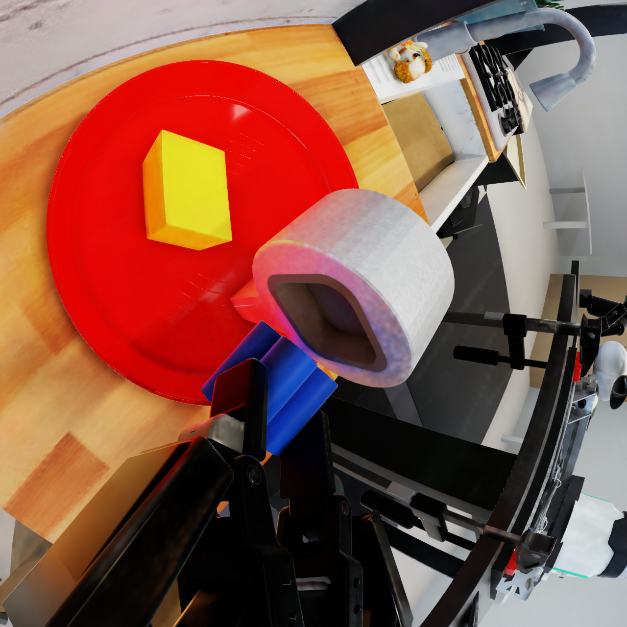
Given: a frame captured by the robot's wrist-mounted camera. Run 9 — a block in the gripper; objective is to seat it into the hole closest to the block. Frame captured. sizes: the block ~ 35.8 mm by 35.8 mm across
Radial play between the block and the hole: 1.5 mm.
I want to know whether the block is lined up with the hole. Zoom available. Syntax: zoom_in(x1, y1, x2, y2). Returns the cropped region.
zoom_in(220, 210, 410, 400)
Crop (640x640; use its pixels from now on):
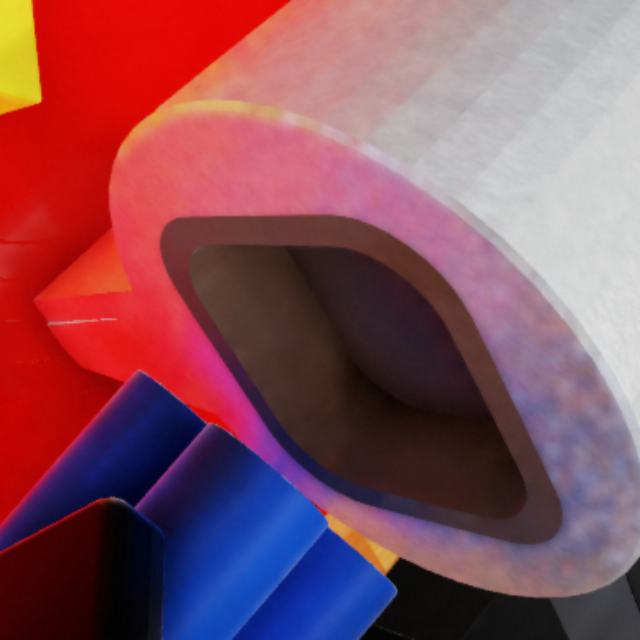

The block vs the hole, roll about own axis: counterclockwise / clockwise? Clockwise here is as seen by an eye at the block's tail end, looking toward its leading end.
Clockwise

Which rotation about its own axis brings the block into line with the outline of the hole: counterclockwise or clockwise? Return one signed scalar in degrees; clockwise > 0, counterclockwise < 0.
-7

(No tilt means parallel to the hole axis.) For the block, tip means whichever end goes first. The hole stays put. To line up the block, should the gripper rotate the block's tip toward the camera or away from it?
Rotate the tip 16° away from the camera.

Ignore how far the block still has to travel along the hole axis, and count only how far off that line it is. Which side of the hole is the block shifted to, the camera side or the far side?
The far side, 21.0 mm.

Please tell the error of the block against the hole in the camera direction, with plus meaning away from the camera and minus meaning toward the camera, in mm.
+21.0 mm

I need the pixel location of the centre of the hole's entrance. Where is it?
(351, 384)

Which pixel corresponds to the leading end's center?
(266, 481)

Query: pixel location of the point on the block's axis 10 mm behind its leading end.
(214, 541)

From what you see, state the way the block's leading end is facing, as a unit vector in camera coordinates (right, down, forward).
[0.64, -0.74, 0.20]

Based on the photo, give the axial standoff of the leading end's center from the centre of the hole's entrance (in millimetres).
7.4

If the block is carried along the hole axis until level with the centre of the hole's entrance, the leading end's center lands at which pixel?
(302, 440)

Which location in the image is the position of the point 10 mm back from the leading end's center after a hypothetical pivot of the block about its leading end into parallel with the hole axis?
(216, 539)
